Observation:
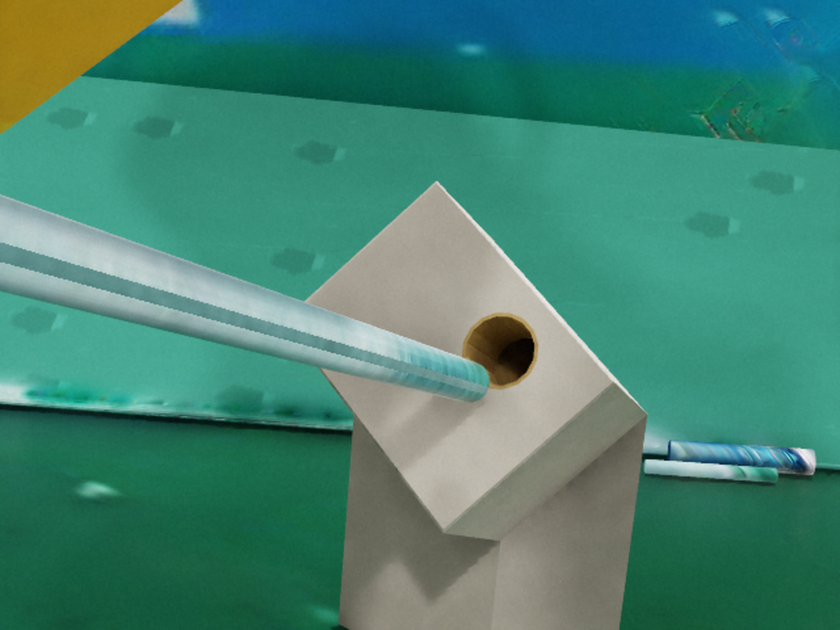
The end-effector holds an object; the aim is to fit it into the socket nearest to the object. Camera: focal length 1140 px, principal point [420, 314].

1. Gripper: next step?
Swing the object's rear end 4.1° toward the top of the picture, pivoting on its leading end. Shift the object 4.6 mm to the right and 6.2 mm toward the top of the picture. Then slide it straight in.

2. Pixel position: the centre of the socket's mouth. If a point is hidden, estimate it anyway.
[499, 350]

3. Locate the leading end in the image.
[469, 382]

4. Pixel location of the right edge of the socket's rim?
[534, 348]

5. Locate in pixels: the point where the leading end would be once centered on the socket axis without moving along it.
[494, 346]

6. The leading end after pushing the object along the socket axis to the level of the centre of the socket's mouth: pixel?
[475, 385]
